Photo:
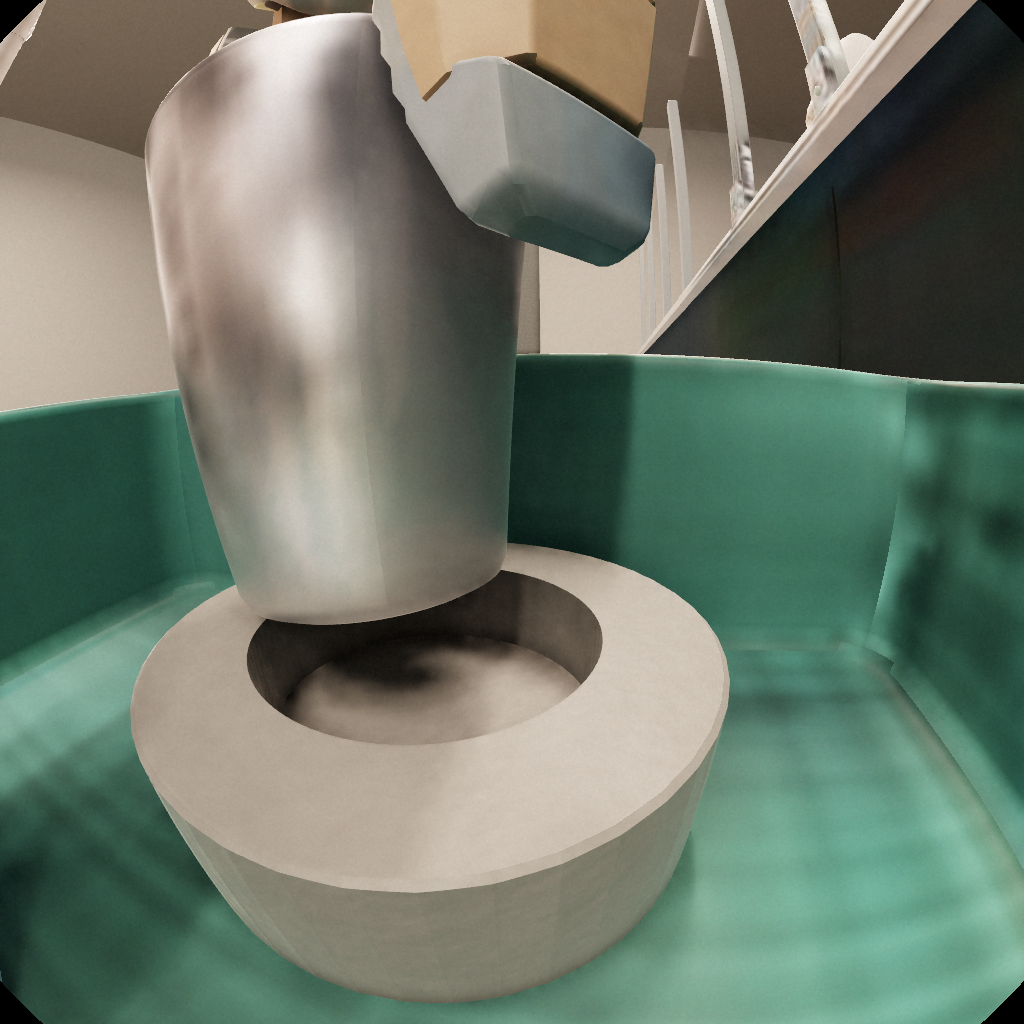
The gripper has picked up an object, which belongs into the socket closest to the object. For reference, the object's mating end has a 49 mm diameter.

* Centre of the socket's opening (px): (422, 626)
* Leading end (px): (374, 581)
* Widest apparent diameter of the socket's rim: 356 px
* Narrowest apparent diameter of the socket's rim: 177 px
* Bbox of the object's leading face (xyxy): [247, 549, 503, 631]
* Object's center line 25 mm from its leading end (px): (353, 430)
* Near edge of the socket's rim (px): (448, 742)
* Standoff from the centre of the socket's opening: 4.3 mm
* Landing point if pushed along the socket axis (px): (376, 604)
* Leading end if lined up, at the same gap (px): (419, 601)
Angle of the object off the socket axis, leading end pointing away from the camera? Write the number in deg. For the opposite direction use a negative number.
-7
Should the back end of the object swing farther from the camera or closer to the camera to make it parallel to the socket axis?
Closer
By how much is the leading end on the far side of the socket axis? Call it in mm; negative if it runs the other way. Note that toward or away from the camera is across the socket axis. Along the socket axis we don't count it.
+9.9
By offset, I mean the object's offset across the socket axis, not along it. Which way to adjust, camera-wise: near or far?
Near.
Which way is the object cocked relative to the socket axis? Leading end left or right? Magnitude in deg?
4 degrees right
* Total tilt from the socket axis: 7 degrees
